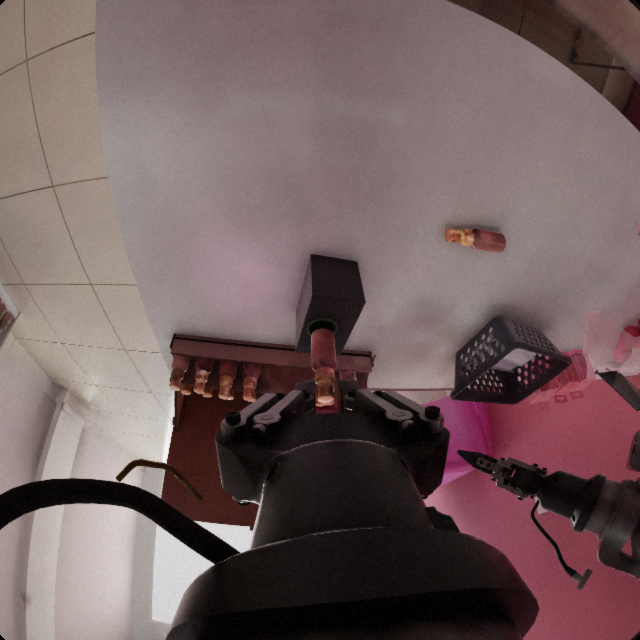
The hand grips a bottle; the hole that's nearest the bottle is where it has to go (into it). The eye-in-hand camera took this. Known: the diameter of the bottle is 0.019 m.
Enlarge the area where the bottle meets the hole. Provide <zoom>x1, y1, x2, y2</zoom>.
<zoom>240, 300, 370, 430</zoom>
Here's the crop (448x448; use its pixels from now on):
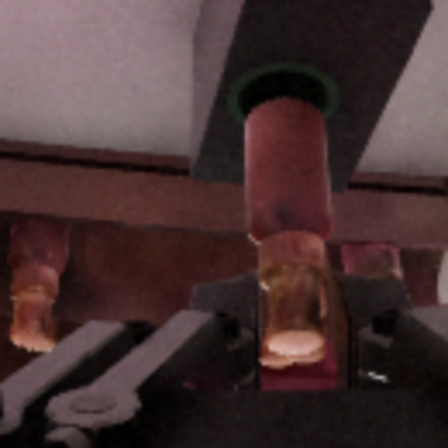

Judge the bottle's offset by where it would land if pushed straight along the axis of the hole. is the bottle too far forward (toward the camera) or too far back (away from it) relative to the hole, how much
too far forward, 2.0 mm

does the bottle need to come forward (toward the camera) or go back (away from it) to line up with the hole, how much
back, 2.0 mm
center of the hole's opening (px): [283, 100]
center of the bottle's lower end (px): [284, 118]
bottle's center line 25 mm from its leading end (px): [289, 209]
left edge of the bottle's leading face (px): [245, 121]
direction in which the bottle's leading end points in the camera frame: [-0.04, -0.78, 0.62]
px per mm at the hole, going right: 4.1
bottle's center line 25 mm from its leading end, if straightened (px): [289, 206]
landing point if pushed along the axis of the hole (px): [283, 95]
